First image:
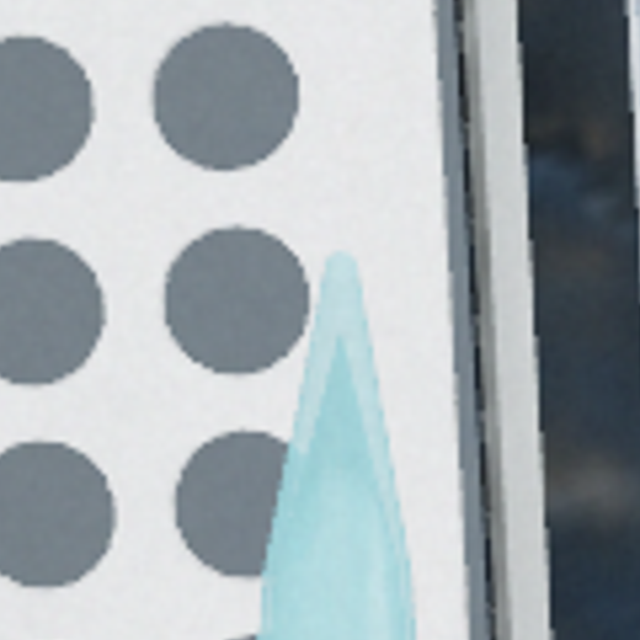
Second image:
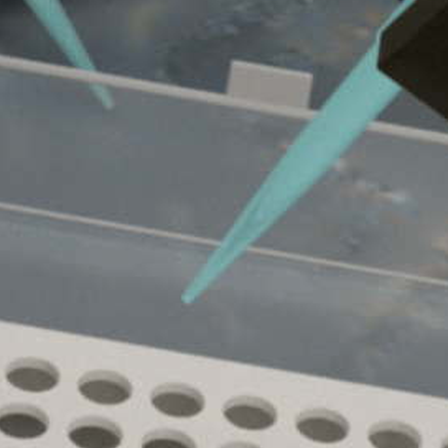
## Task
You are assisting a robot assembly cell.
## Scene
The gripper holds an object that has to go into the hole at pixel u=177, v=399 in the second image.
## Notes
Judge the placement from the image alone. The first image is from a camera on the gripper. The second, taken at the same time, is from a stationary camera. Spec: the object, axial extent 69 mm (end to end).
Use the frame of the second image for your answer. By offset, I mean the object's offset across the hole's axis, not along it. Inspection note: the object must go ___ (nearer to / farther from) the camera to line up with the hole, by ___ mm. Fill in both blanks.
Nearer to, 6.0 mm
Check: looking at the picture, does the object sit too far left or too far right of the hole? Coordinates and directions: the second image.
Too far left
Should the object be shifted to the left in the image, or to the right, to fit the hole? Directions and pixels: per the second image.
It should be shifted to the right.
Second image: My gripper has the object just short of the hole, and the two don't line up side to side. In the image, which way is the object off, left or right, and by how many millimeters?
Left, 1.1 mm
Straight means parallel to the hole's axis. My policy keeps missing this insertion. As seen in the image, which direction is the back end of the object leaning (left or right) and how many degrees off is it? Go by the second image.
Right, 25.5 degrees
